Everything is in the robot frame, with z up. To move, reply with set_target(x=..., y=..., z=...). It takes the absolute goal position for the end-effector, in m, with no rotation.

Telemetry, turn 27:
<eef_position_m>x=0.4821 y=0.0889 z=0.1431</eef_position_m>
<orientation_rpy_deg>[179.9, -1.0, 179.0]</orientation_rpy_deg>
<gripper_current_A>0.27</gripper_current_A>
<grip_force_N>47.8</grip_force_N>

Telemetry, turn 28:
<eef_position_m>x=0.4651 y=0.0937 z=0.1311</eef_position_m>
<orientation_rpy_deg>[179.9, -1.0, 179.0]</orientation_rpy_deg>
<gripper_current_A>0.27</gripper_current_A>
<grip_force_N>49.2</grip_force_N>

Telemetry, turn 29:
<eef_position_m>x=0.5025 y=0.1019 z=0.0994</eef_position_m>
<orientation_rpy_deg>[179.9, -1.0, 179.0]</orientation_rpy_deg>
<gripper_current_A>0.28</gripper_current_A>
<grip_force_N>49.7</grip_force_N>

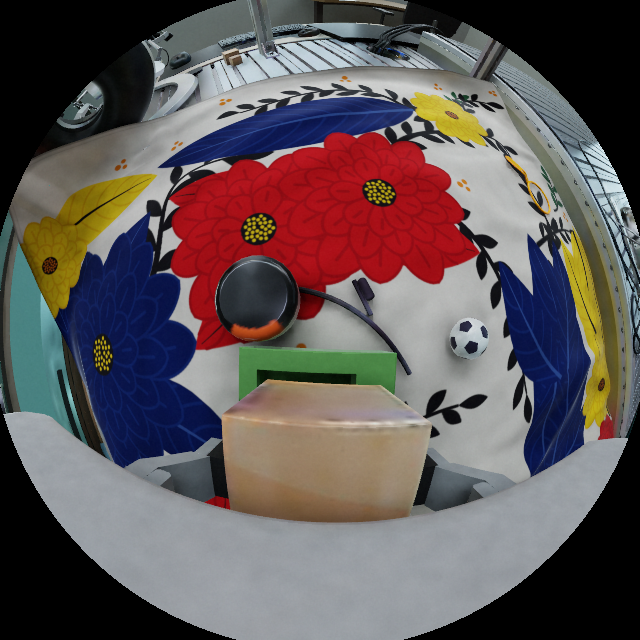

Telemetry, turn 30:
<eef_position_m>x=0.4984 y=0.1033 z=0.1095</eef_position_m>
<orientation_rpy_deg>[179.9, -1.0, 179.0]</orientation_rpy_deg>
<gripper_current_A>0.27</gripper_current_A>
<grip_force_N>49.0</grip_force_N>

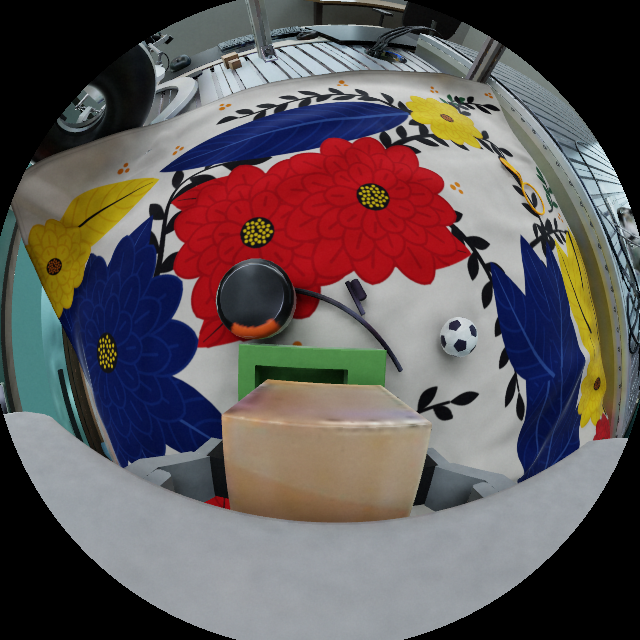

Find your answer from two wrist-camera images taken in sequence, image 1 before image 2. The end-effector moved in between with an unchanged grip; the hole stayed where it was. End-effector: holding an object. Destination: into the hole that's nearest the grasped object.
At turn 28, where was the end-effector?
x=0.4651 y=0.0937 z=0.1311
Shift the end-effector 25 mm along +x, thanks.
set_target(x=0.5234, y=0.1033, z=0.1095)
